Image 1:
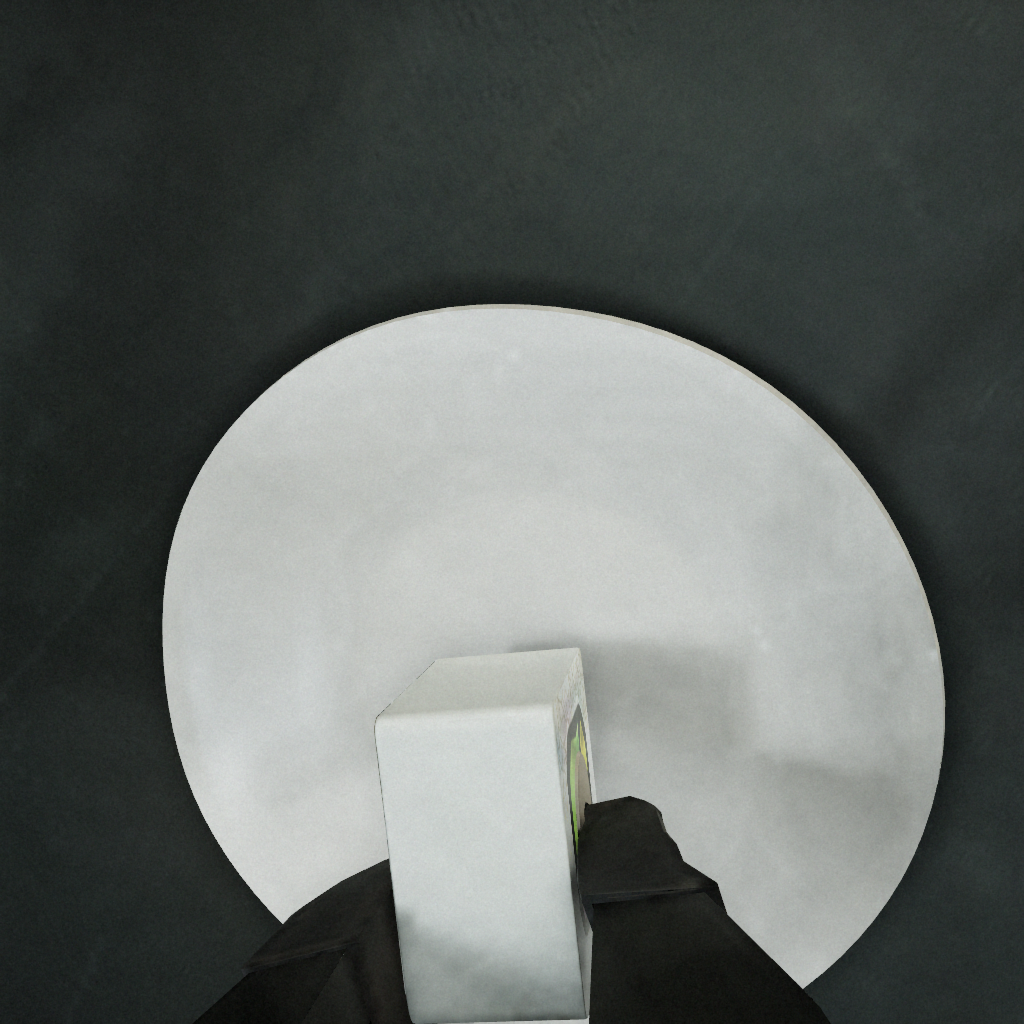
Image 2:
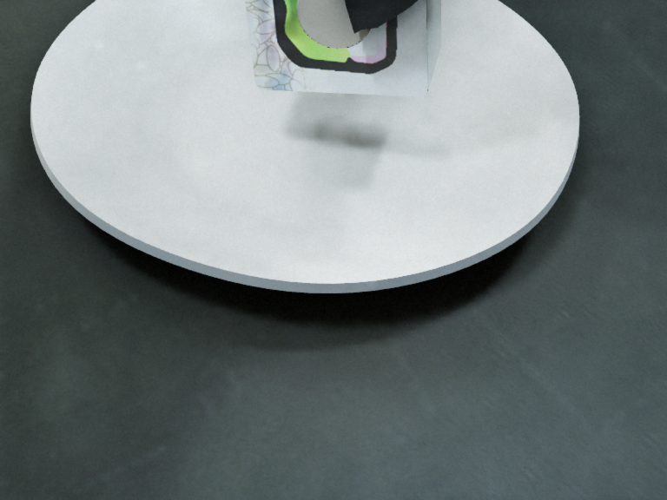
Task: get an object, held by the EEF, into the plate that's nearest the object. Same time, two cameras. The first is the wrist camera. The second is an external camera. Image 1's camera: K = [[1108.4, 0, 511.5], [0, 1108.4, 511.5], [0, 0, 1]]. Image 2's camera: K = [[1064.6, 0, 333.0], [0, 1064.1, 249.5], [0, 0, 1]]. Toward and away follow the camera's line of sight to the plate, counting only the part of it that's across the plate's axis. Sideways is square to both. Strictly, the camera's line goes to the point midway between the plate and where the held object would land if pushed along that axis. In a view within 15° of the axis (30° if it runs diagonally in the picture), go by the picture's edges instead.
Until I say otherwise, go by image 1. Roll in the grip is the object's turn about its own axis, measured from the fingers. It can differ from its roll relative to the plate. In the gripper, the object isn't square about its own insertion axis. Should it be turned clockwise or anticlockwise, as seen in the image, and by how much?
anticlockwise, 9°
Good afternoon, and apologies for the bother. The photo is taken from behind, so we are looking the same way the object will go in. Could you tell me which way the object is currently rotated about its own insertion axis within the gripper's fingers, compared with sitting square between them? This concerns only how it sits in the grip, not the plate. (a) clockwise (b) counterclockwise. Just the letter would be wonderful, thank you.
a
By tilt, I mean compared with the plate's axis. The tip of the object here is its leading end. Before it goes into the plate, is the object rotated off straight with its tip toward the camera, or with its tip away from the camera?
It's rotated with its tip away from the camera.
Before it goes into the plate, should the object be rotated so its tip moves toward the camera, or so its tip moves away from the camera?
It should be rotated so its tip moves toward the camera.
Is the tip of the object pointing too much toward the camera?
No
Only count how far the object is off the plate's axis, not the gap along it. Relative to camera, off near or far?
Far
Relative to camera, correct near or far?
Near
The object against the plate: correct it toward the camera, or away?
toward the camera
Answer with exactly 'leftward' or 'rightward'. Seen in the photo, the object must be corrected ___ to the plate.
leftward
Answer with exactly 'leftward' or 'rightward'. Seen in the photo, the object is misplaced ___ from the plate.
rightward
